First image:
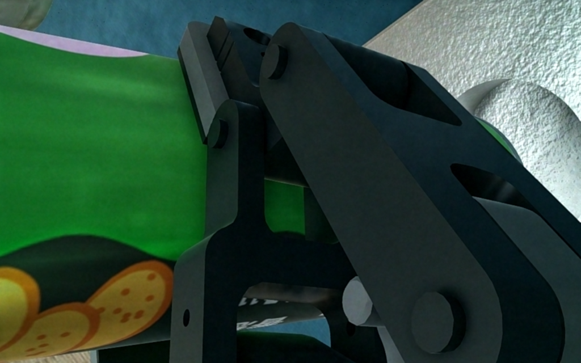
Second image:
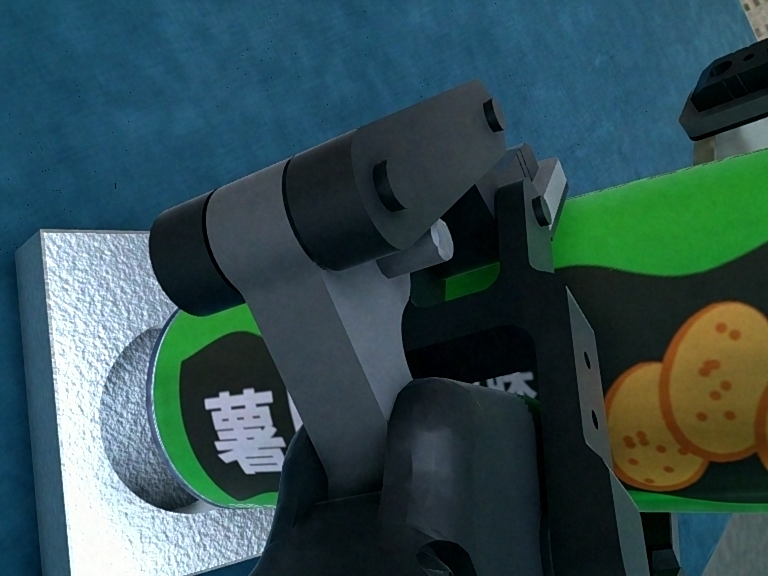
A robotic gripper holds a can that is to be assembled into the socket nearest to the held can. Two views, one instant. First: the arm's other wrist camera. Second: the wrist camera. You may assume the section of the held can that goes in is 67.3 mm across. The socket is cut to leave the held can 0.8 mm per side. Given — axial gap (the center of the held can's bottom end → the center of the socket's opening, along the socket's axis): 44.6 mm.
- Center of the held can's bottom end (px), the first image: (443, 205)
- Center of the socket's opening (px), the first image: (505, 164)
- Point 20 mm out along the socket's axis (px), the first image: (479, 173)
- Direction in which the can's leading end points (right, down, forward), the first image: [0.77, 0.04, 0.64]
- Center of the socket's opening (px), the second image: (197, 412)
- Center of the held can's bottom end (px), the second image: (240, 394)
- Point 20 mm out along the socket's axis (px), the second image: (223, 408)
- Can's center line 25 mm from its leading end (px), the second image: (299, 386)
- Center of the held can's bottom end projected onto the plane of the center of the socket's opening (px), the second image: (179, 405)
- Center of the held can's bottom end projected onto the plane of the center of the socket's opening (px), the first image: (504, 182)
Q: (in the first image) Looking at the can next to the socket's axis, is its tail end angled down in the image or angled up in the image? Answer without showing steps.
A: Up
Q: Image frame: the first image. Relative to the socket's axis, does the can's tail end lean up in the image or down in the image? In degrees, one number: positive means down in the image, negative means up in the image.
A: -13
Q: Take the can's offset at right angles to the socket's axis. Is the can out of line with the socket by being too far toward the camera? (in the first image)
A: No
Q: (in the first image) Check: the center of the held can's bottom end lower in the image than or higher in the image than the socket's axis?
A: Lower
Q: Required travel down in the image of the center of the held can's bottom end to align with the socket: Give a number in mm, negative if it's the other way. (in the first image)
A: -6.7
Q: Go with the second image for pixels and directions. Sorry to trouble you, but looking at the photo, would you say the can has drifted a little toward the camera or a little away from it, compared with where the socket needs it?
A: toward
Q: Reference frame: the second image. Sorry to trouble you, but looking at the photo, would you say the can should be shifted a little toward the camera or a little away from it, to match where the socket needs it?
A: away
